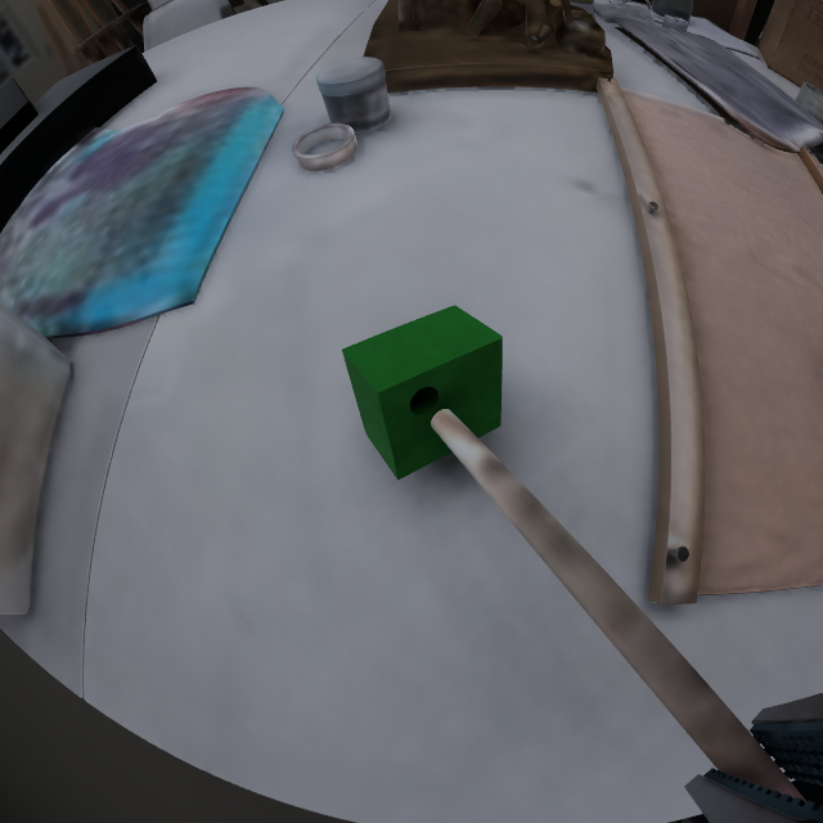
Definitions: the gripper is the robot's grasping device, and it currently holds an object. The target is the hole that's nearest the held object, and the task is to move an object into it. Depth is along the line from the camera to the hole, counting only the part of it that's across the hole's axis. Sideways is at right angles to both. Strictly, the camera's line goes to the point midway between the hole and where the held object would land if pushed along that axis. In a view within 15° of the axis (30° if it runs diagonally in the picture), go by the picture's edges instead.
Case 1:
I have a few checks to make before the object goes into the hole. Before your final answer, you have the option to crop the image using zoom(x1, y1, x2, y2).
zoom(350, 360, 490, 500)
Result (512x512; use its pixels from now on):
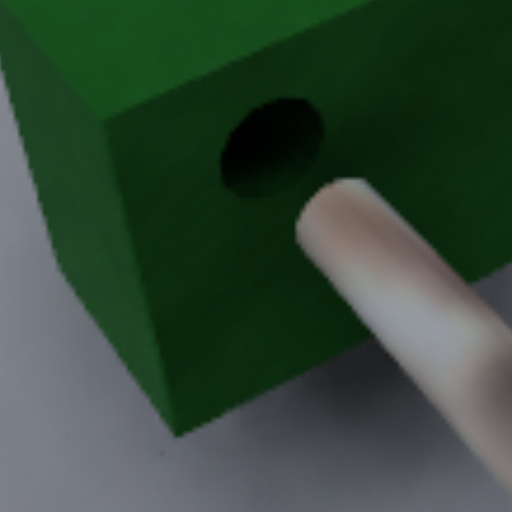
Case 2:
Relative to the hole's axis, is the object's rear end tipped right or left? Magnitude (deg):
1° left
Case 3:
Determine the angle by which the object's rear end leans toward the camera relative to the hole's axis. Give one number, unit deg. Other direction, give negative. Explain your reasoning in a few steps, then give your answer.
Leading end at (335, 215)
20 mm back along its center line: (460, 352)
If it were straight, that would be at (461, 348)
The difference has a component of 2.1 px away from the camera
At about 6.36 px/mm, that's 2.1 / 6.36 = 0.3 mm
Its rear end leans asin(0.3 / 20) = 1° that way, so its leading end points toward the camera
Answer: -1
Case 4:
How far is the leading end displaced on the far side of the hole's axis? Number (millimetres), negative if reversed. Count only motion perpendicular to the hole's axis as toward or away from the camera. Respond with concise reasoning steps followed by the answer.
Leading end at (335, 215), hole at (272, 149)
Gap along the axis ≈ 5.8 mm
Pushed straight in, it lands at (303, 182)
Its miss has a component of 45.1 px away from the camera
Scale that way ≈ 7.21 px/mm
Offset = 45.1 / 7.21 = 6.3 mm
Answer: 6.3
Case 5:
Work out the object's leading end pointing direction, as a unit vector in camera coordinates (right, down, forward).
[-0.48, -0.56, 0.67]
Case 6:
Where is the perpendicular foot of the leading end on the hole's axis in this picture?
(305, 183)
